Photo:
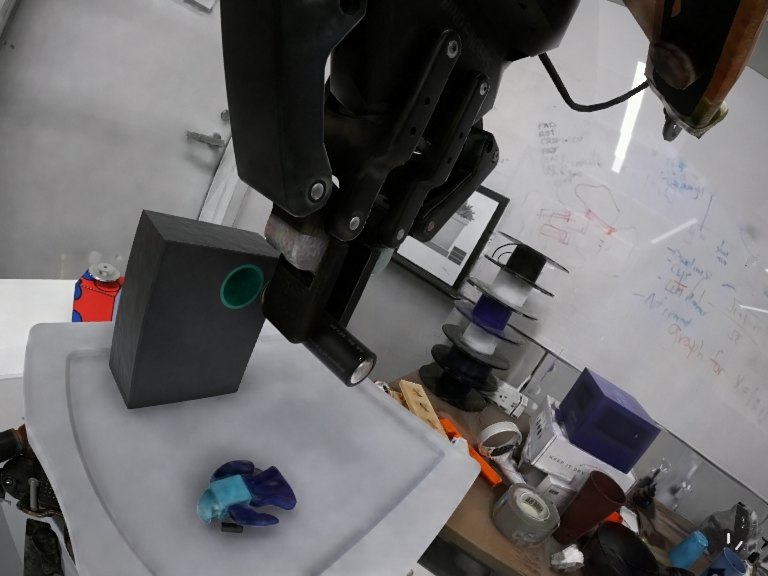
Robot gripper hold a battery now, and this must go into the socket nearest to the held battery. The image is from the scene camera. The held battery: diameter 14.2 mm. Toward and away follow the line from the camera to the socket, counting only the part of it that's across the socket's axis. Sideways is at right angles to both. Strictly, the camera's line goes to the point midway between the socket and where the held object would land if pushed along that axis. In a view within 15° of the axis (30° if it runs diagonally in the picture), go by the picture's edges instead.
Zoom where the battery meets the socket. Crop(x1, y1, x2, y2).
crop(220, 230, 410, 420)
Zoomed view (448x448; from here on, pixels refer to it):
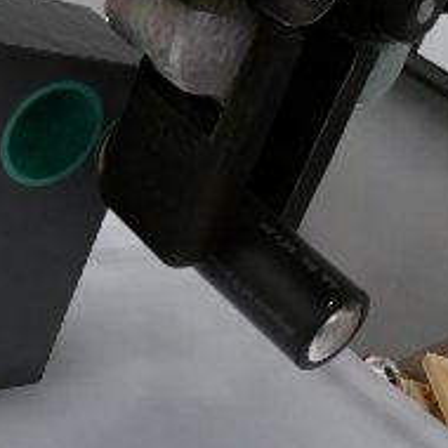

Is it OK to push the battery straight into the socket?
Not yet. Move the battery 8 mm toward the bottom of the picture and 4 mm nearer to the camera. Then push it straight in.
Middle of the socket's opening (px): (53, 134)
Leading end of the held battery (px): (124, 140)
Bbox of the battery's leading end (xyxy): [91, 105, 157, 174]
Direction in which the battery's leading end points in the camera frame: [-0.72, -0.52, 0.46]
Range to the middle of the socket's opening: 14.7 cm
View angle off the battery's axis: 49 degrees

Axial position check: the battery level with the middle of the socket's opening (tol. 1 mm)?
No
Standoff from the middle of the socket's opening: 9 mm
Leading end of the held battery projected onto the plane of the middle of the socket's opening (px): (95, 113)
